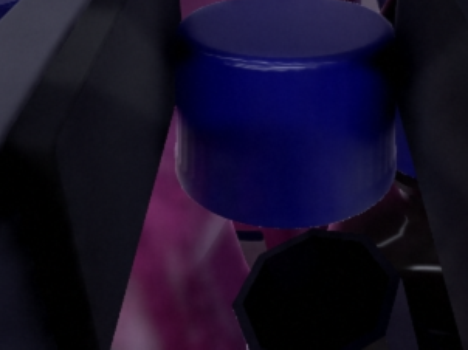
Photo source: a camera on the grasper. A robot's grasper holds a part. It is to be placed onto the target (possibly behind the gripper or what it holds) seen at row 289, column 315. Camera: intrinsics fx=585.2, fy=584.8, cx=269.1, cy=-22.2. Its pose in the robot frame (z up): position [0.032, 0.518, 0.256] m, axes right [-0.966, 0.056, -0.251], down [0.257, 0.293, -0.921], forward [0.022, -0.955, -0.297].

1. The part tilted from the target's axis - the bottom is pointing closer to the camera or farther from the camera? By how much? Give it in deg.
2° closer
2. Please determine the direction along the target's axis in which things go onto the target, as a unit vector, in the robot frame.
[0.00, 0.00, -1.00]
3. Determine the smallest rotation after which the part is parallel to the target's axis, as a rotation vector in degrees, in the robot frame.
[-3, 14, 0]
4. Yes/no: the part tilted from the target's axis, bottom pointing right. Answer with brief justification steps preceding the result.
Bottom at (285, 159)
10 mm back along its center line: (285, 88)
If it were straight, that would be at (265, 93)
The difference has a component of 19.8 px right
At about 7.89 px/mm, that's 19.8 / 7.89 = 2.5 mm
Its rear end leans asin(2.5 / 10) = 14° that way, so its bottom points left
Answer: No
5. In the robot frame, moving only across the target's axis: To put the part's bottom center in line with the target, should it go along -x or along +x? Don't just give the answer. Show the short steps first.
Move right ≈ -1.1 mm, along [-1.00, -0.10, 0.00]
Move farther from the camera ≈ -3.8 mm, along [0.10, -1.00, 0.00]
x: -1.1 × -1.0 + -3.8 × 0.1 = 0.7 mm
Answer: +x
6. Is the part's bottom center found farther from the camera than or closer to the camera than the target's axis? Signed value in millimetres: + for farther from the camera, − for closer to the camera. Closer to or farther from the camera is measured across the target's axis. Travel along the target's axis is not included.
3.8
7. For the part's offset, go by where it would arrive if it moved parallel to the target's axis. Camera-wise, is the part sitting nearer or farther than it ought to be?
farther
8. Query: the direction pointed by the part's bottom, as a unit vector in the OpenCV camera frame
[0.01, 0.97, 0.24]
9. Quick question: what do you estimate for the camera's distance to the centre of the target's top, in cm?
8.9 cm
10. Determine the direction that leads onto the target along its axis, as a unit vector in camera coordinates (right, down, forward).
[0.25, 0.92, 0.30]
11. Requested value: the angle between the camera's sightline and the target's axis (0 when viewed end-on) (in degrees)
45
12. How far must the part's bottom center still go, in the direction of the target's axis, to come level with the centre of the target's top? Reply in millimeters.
18.3 mm
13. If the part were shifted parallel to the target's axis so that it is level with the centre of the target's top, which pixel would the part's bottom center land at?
(316, 266)
